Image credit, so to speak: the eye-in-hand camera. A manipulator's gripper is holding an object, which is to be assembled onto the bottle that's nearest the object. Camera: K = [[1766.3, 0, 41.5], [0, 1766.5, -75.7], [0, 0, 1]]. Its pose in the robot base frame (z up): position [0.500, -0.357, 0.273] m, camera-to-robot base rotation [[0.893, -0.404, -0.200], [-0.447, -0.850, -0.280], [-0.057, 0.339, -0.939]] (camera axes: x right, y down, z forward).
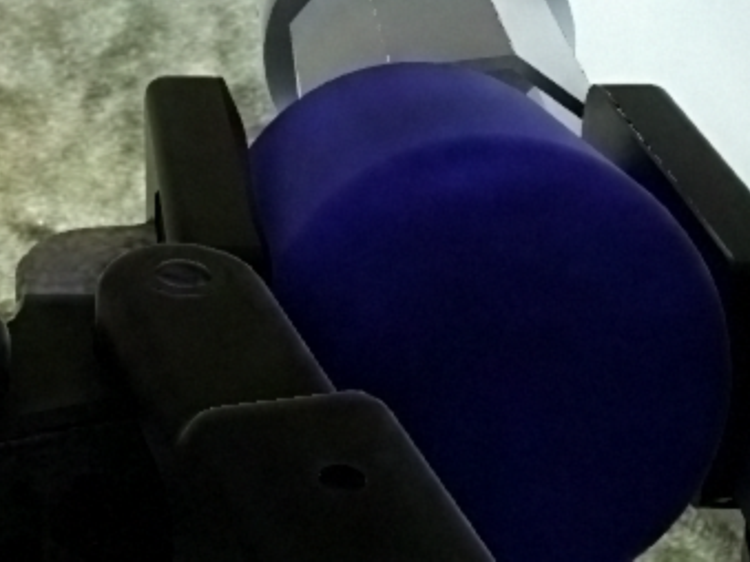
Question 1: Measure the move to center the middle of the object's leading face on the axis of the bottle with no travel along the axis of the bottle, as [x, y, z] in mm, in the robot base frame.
[6.1, -2.8, 0.0]
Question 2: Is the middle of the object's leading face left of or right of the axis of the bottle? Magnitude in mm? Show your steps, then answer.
Leading end at (411, 257), bottle at (464, 194)
Gap along the axis ≈ 11.8 mm
Pushed straight on, it lands at (395, 194)
Its miss has a component of 66.7 px left
Scale that way ≈ 10.41 px/mm
Offset = 66.7 / 10.41 = 6.4 mm
So: 6.4 mm left
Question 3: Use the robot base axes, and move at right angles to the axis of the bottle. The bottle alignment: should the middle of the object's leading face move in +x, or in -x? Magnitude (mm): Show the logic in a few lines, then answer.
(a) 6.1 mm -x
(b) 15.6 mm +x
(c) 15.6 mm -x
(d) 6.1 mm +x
Move right ≈ 6.4 mm, along [0.99, -0.13, 0.00]
Move away from the camera ≈ 2.0 mm, along [-0.13, -0.99, 0.00]
x: 6.4 × 0.99 + 2.0 × -0.13 = 6.1 mm
So: d
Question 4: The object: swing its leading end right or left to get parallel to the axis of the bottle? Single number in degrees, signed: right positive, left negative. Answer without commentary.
7
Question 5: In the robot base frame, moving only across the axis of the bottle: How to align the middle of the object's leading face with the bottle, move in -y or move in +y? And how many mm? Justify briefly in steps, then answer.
Move right ≈ 6.4 mm, along [0.99, -0.13, 0.00]
Move away from the camera ≈ 2.0 mm, along [-0.13, -0.99, 0.00]
y: 6.4 × -0.13 + 2.0 × -0.99 = -2.8 mm
So: 2.8 mm -y
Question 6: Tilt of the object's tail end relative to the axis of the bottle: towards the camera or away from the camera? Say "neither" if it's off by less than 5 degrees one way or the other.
Towards
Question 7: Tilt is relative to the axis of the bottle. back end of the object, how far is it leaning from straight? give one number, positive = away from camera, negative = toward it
-13°
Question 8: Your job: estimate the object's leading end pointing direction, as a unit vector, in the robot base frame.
[-0.15, -0.20, -0.97]
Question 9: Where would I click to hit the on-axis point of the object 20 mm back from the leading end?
(460, 327)
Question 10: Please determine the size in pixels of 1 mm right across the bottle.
10.5
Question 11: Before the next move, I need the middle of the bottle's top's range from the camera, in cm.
17.9 cm
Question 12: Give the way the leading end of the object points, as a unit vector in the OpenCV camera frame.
[0.01, -0.10, 1.00]
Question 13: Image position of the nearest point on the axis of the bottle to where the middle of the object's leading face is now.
(486, 257)
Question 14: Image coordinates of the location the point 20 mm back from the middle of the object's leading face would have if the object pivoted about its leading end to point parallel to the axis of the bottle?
(446, 385)
